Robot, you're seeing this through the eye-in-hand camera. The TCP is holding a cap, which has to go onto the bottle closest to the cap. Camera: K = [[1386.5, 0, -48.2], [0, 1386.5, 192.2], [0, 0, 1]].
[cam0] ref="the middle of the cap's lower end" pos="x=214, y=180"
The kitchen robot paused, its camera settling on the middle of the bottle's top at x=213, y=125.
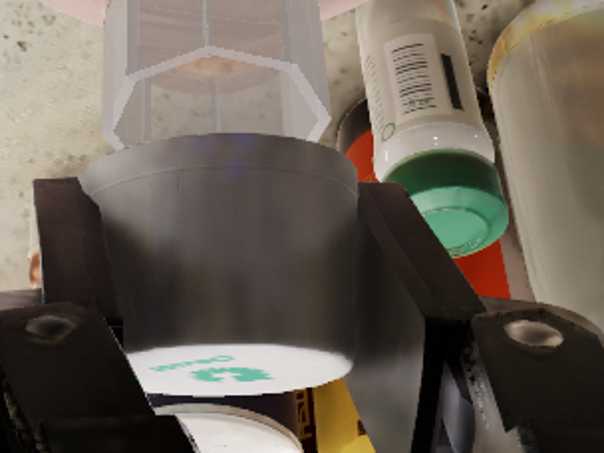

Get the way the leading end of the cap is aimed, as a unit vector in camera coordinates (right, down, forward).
[0.02, -0.95, 0.32]
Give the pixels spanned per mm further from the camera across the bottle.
5.5
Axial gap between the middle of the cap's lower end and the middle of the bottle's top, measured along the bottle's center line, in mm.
6.6 mm
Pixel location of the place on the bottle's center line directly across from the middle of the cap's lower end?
x=215, y=167
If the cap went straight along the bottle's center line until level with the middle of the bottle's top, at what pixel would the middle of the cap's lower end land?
x=212, y=139
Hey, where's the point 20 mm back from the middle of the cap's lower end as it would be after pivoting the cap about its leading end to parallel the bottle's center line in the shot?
x=219, y=319
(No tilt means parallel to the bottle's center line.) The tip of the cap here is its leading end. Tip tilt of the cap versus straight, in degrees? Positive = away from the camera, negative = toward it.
-21°
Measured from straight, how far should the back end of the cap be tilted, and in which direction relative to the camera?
21°, toward the camera
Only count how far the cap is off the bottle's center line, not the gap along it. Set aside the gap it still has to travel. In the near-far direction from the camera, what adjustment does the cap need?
Move it nearer the camera.
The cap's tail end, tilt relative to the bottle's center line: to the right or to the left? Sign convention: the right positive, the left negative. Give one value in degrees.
0
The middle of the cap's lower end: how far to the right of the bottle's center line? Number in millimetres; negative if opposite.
-0.2
